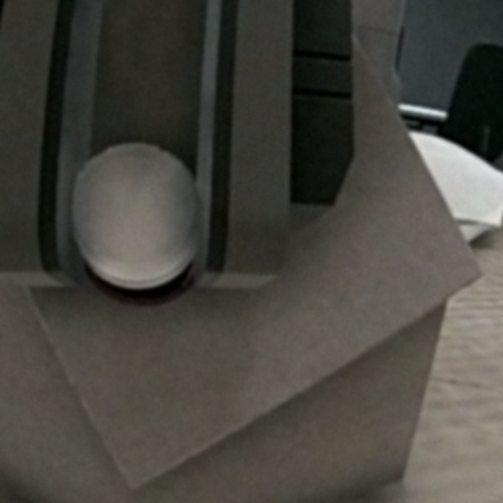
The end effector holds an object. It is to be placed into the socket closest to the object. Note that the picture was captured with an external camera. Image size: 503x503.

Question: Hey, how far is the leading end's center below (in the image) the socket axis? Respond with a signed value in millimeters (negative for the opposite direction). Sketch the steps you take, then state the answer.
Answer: Leading end at (137, 226), socket at (143, 240)
Gap along the axis ≈ 9.7 mm
Pushed straight in, it lands at (130, 244)
Its miss has a component of 4.8 px down in the image
Scale that way ≈ 7.73 px/mm
Offset = 4.8 / 7.73 = 0.6 mm
=> 0.6
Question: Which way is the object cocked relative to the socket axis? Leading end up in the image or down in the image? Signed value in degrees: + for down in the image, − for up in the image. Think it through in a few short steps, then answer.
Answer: Leading end at (137, 226)
10 mm back along its center line: (134, 202)
If it were straight, that would be at (147, 201)
The difference has a component of 2.5 px down in the image
At about 9.95 px/mm, that's 2.5 / 9.95 = 0.3 mm
Its tail end leans asin(0.3 / 10) = 2° that way, so its leading end points up in the image
=> -2
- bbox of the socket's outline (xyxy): [84, 184, 201, 299]
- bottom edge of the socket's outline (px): (140, 300)
